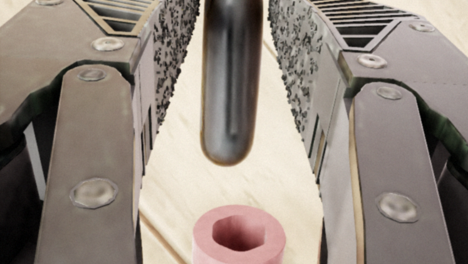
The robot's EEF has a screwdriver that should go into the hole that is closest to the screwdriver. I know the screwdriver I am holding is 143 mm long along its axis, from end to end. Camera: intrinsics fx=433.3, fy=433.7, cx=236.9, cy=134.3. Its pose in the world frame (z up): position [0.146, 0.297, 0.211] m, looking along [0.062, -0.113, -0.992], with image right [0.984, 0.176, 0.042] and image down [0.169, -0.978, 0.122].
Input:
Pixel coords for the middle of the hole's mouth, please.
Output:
(239, 232)
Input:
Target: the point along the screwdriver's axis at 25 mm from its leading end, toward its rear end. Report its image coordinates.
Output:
(228, 95)
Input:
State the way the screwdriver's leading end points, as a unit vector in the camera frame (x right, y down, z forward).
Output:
[-0.05, 0.95, 0.31]
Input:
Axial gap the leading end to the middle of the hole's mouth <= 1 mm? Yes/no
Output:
No
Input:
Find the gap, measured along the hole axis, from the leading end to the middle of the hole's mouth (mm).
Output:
30.1 mm
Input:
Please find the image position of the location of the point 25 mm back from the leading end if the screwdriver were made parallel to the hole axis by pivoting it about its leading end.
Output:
(229, 99)
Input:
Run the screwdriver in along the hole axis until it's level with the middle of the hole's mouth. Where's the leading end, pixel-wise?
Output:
(220, 231)
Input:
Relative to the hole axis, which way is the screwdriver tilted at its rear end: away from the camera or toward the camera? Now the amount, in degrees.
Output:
Away, 9 degrees
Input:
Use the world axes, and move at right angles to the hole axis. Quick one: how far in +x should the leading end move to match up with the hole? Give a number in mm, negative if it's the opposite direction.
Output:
7.3
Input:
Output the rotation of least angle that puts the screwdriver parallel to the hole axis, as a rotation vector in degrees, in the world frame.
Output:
[9, 1, 0]
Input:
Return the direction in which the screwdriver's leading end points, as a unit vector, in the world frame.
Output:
[0.13, -0.97, -0.19]
